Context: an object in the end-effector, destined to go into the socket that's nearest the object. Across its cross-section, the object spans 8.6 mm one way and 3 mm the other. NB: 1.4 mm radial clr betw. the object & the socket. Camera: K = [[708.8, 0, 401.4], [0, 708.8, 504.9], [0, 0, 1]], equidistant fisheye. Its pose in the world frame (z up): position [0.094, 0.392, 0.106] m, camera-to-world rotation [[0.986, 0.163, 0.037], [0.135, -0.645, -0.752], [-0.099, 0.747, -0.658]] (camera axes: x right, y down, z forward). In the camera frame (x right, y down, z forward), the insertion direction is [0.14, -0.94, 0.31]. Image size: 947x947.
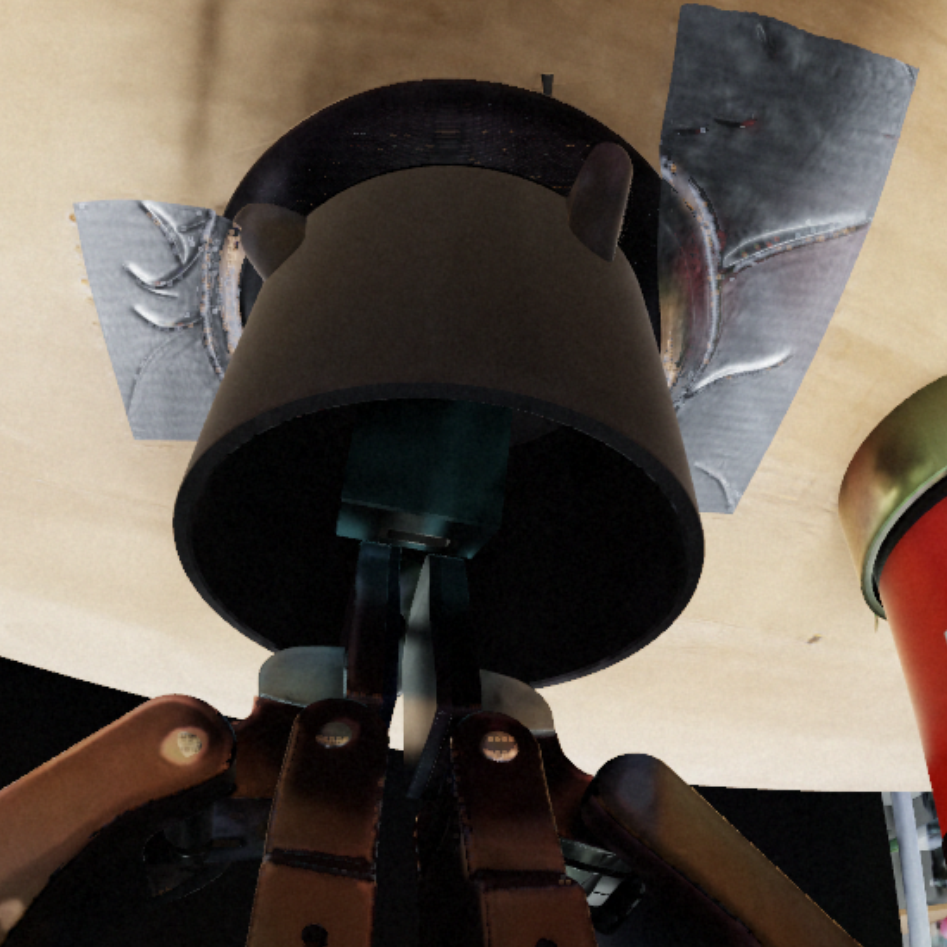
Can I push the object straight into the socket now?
No. Roll the object 11° clockwise, as seen from its rear end. Shift the object 2.1 mm to the right and 8.7 mm nearer to the camera. Then slide it straight in.
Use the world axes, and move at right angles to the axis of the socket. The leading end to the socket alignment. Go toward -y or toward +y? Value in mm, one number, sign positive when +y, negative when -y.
8.1
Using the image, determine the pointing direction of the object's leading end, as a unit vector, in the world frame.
[-0.01, 0.38, -0.93]
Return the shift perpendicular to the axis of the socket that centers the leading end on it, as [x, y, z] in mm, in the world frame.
[1.5, 8.1, 3.4]
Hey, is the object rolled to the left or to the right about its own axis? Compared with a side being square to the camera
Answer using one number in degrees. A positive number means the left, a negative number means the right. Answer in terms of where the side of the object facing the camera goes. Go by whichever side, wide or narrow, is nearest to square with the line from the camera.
6
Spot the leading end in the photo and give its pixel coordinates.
(404, 556)
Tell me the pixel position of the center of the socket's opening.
(417, 538)
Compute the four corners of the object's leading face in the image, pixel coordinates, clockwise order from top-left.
(385, 552), (422, 556), (422, 560), (386, 556)
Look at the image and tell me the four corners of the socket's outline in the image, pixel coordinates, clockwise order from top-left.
(389, 529), (451, 540), (445, 547), (385, 537)
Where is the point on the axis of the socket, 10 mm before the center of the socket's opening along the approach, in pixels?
(410, 592)
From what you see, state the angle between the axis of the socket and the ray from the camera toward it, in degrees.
74
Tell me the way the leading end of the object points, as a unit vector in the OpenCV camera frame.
[0.13, -0.94, 0.32]
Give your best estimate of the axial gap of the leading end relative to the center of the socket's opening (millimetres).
1.4
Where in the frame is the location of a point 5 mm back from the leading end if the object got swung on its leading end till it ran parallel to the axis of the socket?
(400, 581)
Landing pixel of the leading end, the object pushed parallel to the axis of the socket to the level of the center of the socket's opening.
(405, 549)
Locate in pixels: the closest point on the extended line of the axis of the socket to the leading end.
(416, 546)
